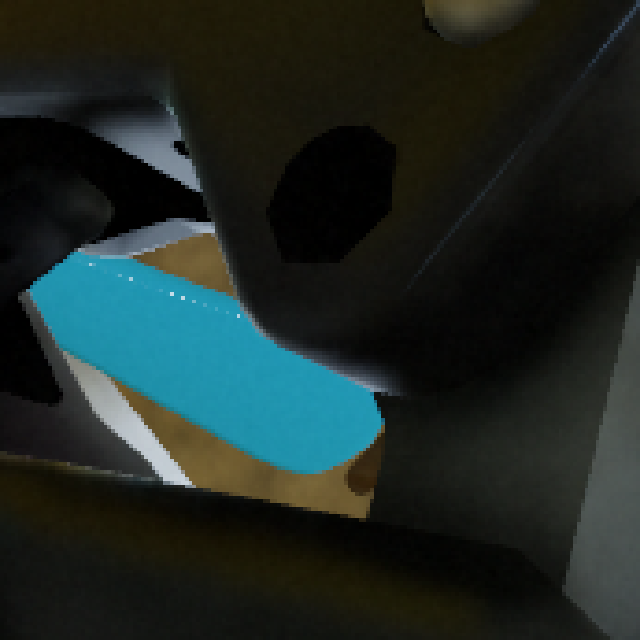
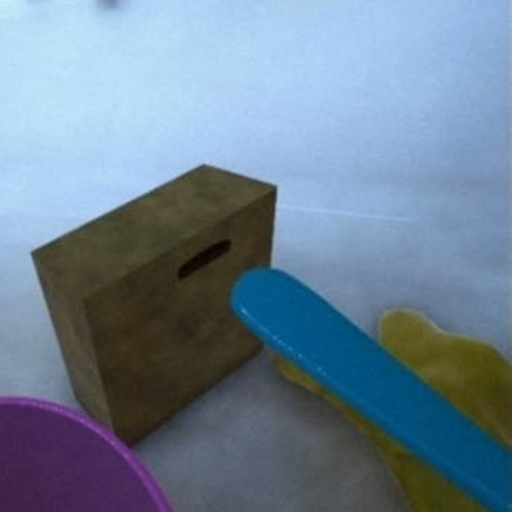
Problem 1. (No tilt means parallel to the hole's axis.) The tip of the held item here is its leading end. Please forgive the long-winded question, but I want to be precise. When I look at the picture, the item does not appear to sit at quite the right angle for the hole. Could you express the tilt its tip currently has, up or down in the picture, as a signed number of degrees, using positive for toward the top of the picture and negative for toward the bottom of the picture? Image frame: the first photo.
-7°

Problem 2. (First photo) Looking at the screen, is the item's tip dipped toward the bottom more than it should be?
Yes

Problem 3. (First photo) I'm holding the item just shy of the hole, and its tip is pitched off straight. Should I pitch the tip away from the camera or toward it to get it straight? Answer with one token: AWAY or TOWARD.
AWAY
